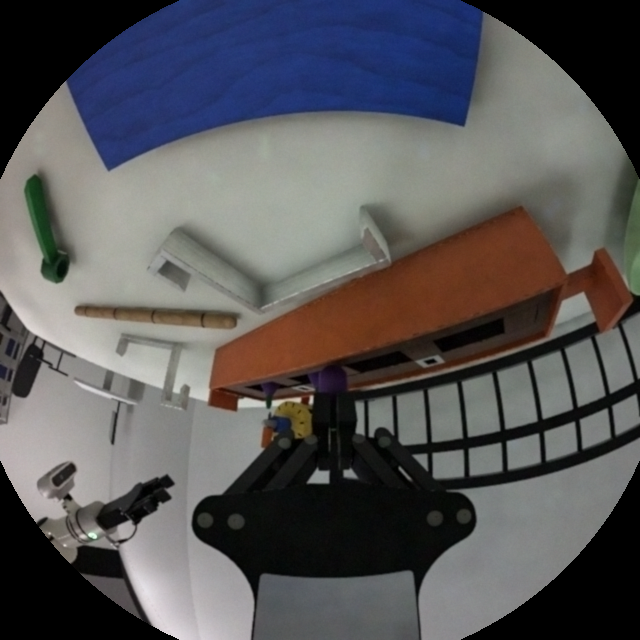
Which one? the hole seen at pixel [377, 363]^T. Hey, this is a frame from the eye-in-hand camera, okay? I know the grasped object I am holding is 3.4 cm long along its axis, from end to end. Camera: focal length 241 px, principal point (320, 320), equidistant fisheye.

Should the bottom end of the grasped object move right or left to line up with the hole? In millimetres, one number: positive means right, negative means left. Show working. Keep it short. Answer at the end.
Leading end at (332, 369), hole at (377, 363)
Gap along the axis ≈ 3.5 mm
Pushed straight in, it lands at (332, 363)
Its miss has a component of 44.7 px left
Scale that way ≈ 1.79 px/mm
Offset = 44.7 / 1.79 = 25.0 mm
So: 25.0
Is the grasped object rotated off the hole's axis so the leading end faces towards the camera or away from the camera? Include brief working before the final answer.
If it were straight, the grasped object would be seen about 73° from end-on
It's seen about 61° from end-on
Its back end leans 73 - 61 = 12° towards the camera, so its leading end points away from the camera
So: away
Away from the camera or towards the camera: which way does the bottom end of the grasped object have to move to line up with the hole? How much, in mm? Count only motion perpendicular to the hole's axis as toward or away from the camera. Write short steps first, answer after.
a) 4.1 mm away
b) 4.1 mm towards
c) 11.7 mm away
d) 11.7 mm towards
Leading end at (332, 369), hole at (377, 363)
Gap along the axis ≈ 3.5 mm
Pushed straight in, it lands at (332, 363)
Its miss has a component of 2.3 px towards the camera
Scale that way ≈ 0.56 px/mm
Offset = 2.3 / 0.56 = 4.1 mm
So: a
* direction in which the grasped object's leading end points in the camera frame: [0.02, -0.76, 0.65]
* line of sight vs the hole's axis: 72 degrees
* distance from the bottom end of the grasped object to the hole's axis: 25.3 mm
